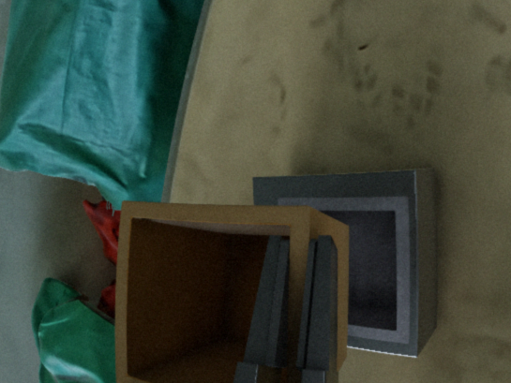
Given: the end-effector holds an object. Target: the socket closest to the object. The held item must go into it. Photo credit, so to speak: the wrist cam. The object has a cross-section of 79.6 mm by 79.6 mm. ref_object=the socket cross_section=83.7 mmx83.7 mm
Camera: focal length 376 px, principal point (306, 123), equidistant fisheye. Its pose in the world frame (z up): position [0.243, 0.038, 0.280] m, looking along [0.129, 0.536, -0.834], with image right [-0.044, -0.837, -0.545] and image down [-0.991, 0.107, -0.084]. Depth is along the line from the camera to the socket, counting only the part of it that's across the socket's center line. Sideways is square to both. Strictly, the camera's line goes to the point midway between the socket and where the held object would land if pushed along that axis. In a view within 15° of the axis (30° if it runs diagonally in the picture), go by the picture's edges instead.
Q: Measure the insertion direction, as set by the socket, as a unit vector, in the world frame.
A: [0.00, 0.00, -1.00]

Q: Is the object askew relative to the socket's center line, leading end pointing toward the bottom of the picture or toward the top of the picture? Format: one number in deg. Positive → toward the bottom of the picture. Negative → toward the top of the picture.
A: 2

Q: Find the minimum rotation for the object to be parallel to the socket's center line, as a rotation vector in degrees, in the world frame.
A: [-19, -13, 0]

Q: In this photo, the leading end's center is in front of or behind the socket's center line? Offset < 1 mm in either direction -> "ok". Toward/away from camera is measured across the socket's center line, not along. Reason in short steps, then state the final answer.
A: Leading end at (281, 290), socket at (339, 269)
Gap along the axis ≈ 52.6 mm
Pushed straight in, it lands at (326, 269)
Its miss has a component of 12.2 px away from the viewer
Scale that way ≈ 1.19 px/mm
Offset = 12.2 / 1.19 = 10.3 mm
So: behind

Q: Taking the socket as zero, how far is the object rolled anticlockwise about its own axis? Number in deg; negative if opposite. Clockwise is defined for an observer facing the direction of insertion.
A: 1

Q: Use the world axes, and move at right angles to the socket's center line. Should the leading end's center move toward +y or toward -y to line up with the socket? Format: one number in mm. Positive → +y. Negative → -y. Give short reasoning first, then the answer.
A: Move toward the bottom of the picture ≈ 3.9 mm, along [-0.88, -0.48, 0.00]
Move away from the viewer ≈ -10.2 mm, along [-0.48, 0.88, 0.00]
y: 3.9 × -0.48 + -10.2 × 0.88 = -10.8 mm
So: -10.8

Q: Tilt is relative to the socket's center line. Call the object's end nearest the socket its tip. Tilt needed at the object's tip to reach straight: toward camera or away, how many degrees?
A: Toward, 23°
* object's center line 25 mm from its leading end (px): (267, 294)
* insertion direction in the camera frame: [0.54, 0.08, 0.83]
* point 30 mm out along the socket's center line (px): (317, 280)
